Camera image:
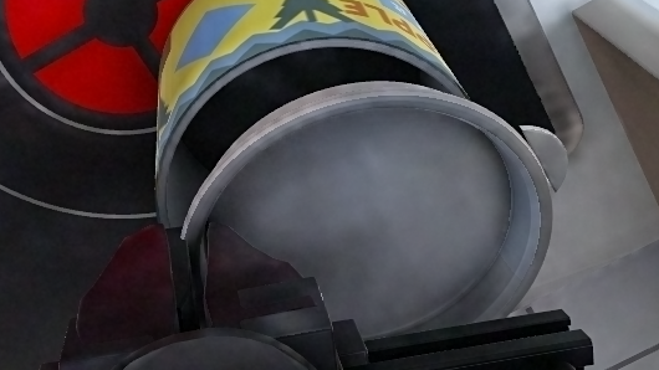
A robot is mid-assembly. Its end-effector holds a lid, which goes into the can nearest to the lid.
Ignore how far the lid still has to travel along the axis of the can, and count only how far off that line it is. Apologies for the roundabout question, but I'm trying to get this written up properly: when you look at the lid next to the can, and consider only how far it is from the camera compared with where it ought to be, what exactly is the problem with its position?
It's too far from the camera
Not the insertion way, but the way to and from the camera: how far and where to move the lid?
2 mm closer to the camera
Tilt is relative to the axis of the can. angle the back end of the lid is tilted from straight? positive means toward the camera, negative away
-6.8°
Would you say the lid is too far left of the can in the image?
No
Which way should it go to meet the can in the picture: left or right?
Left
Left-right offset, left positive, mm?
-4 mm
